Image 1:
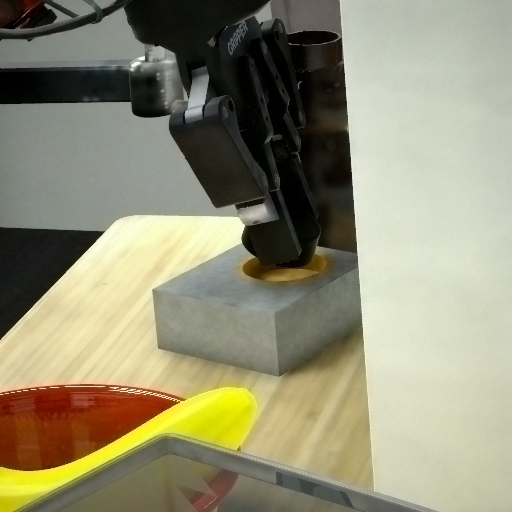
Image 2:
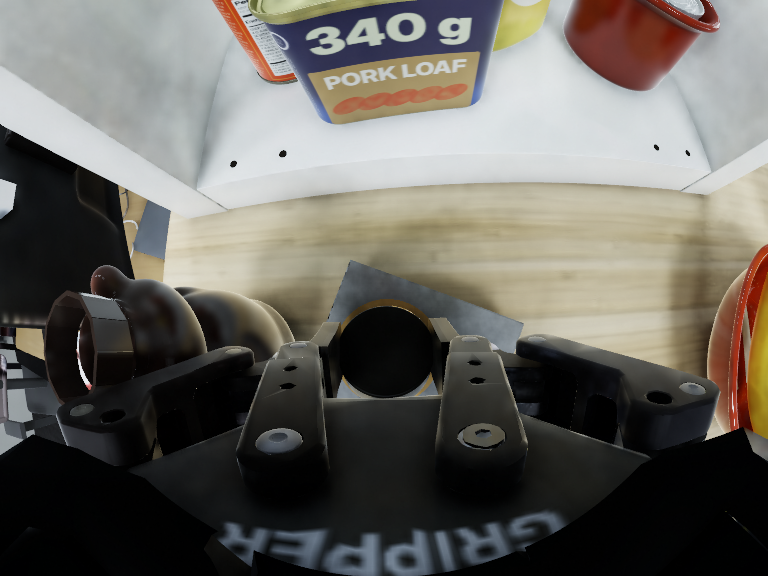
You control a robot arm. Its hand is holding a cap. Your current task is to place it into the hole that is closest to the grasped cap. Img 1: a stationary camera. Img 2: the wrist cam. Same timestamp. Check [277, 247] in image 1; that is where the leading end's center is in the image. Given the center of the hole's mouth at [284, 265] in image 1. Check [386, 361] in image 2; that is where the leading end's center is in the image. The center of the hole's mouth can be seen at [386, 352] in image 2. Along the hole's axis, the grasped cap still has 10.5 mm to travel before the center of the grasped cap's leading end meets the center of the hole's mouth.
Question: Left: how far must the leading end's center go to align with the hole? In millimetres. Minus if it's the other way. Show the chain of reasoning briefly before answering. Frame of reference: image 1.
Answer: Leading end at [277, 247], hole at [284, 265]
Gap along the axis ≈ 10.5 mm
Pushed straight in, it lands at [278, 266]
Its miss has a component of 5.8 px left
Scale that way ≈ 1.92 px/mm
Offset = 5.8 / 1.92 = 3.0 mm
=> -3.0
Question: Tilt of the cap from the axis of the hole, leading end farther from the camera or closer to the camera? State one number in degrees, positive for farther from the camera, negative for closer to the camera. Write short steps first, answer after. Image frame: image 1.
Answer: Leading end at [277, 247]
10 mm back along its center line: [282, 231]
If it were straight, that would be at [275, 229]
The difference has a component of 1.1 px closer to the camera
At about 0.64 px/mm, that's 1.1 / 0.64 = 1.7 mm
Its back end leans asin(1.7 / 10) = 10° that way, so its leading end points farther from the camera
=> 10
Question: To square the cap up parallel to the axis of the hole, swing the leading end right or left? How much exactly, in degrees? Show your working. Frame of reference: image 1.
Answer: Leading end at [277, 247]
10 mm back along its center line: [282, 231]
If it were straight, that would be at [275, 229]
The difference has a component of 6.4 px right
At about 1.93 px/mm, that's 6.4 / 1.93 = 3.3 mm
Its back end leans asin(3.3 / 10) = 19° that way, so its leading end points left
=> Right, 19°
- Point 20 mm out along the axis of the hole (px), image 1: [281, 229]
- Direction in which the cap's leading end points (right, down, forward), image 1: [-0.26, 0.83, 0.49]
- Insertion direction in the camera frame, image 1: [0.07, 0.94, 0.34]
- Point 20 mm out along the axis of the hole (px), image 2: [382, 356]
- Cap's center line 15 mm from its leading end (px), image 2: [385, 350]
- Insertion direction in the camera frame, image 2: [0.10, 0.12, 0.99]
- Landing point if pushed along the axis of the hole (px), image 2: [388, 358]
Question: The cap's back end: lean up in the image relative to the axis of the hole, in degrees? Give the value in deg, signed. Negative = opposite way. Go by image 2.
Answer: 22
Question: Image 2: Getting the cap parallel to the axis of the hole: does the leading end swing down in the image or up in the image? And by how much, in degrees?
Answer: Up, 22°
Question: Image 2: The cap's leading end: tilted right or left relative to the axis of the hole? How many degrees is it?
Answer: Left, 4°
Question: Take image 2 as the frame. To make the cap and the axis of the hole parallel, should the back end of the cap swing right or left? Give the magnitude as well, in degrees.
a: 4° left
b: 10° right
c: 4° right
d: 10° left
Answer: a
